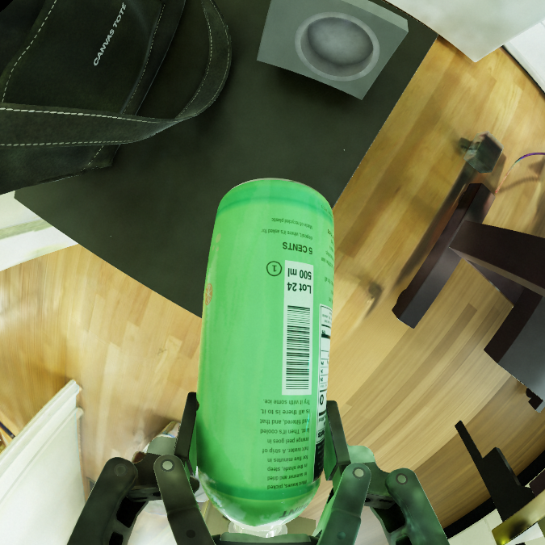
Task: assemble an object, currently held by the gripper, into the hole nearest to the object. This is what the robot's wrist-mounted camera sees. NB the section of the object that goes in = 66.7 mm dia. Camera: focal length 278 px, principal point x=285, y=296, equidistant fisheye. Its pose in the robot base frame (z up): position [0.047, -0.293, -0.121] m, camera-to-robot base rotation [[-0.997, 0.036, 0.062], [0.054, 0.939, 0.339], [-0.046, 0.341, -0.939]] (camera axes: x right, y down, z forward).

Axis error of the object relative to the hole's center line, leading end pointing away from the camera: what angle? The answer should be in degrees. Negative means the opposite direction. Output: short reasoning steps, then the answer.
If it were straight, the object would be seen about 61° from end-on
It's seen about 59° from end-on
Its rear end leans 61 - 59 = 2° closer to the camera, so its leading end points farther from the camera
=> 2
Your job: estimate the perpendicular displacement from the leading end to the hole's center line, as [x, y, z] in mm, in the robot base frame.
[-1.5, -7.7, 12.3]
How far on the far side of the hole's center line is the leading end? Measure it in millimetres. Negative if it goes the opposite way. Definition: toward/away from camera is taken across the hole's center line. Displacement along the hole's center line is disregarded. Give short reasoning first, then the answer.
Leading end at x=276, y=206, hole at x=336, y=48
Gap along the axis ≈ 187.9 mm
Pushed straight in, it lands at x=334, y=59
Its miss has a component of 11.8 px farther from the camera
Scale that way ≈ 0.83 px/mm
Offset = 11.8 / 0.83 = 14.2 mm
=> 14.2
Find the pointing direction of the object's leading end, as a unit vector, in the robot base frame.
[-0.07, -0.83, -0.55]
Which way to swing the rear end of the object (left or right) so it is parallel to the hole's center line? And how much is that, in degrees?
left, 13 deg
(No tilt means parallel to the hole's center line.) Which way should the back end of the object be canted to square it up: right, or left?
It should be canted left.
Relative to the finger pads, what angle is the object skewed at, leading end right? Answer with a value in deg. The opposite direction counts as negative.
0
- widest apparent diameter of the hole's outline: 74 px
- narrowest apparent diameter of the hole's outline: 57 px
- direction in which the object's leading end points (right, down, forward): [0.05, -0.97, 0.22]
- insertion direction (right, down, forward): [0.28, -0.94, 0.22]
